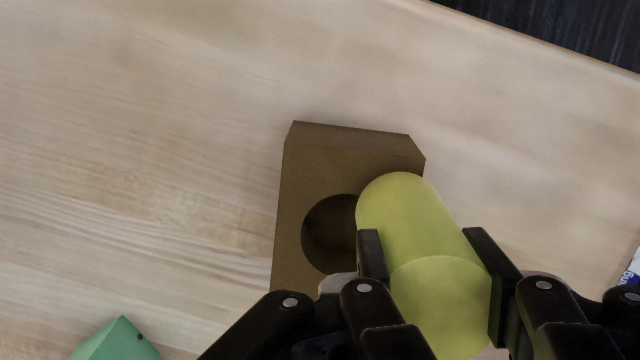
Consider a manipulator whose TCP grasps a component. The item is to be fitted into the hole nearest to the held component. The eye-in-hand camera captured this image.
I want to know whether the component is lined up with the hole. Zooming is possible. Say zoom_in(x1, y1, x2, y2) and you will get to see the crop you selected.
zoom_in(270, 60, 570, 360)
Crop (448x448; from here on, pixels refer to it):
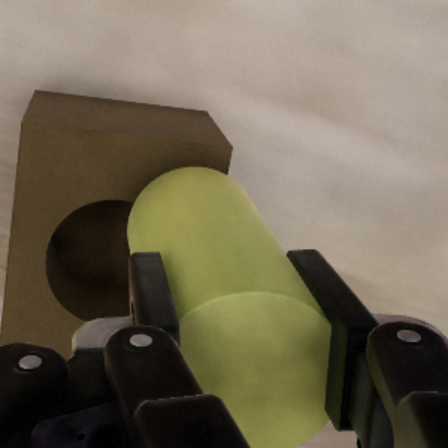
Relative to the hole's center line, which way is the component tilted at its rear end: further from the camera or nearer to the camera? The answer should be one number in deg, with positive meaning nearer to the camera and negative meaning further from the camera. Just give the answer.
-1
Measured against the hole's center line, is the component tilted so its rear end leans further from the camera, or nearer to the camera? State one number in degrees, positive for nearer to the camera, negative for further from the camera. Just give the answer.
-1
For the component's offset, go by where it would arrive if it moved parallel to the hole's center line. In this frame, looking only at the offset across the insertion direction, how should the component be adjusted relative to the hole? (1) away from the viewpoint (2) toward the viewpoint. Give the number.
1
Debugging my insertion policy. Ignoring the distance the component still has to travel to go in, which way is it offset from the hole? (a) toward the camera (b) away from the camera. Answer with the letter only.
a
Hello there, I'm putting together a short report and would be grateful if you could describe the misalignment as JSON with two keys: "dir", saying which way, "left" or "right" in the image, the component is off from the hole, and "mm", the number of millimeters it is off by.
{"dir": "right", "mm": 24.8}
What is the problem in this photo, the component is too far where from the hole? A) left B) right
B
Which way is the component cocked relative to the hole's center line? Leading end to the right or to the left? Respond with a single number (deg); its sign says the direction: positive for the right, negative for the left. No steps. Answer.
0
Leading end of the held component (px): x=191, y=229
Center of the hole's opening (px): x=112, y=265
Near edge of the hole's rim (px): x=99, y=200
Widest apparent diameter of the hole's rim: 136 px
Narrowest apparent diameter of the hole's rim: 126 px
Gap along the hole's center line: 0.33 cm
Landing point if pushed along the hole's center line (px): x=189, y=225
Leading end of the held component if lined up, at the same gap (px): x=113, y=269
